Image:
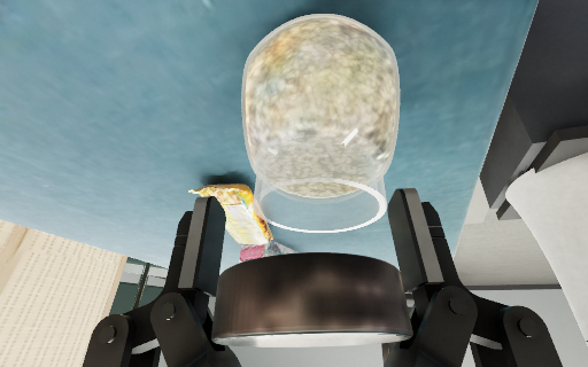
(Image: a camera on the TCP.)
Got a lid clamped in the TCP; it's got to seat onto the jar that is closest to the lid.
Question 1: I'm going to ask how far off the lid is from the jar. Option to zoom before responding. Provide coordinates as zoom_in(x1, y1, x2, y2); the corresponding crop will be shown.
zoom_in(210, 30, 540, 360)
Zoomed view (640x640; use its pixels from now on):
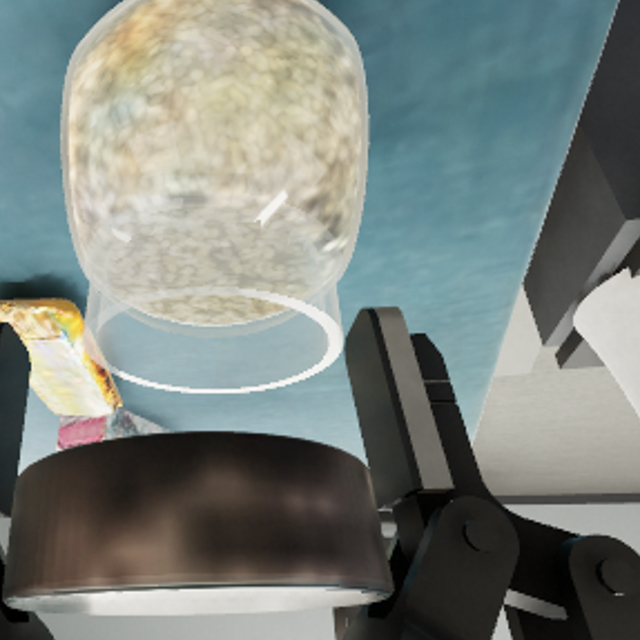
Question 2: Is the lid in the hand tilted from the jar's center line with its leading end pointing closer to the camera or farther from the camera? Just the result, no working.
Farther
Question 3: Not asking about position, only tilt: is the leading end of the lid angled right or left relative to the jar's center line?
Left
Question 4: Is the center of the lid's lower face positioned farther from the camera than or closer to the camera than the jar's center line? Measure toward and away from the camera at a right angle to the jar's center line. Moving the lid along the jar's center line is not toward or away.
Closer
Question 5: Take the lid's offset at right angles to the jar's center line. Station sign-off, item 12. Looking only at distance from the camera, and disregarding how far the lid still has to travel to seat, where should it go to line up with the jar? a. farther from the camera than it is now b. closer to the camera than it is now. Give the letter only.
a
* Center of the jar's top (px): [210, 351]
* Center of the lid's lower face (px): [190, 487]
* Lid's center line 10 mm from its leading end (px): [193, 543]
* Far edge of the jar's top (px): [208, 393]
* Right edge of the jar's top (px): [341, 353]
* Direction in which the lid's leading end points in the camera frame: [-0.02, -0.83, 0.55]
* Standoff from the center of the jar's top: 32.8 mm
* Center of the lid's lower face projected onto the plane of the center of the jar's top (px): [193, 334]
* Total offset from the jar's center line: 10.1 mm
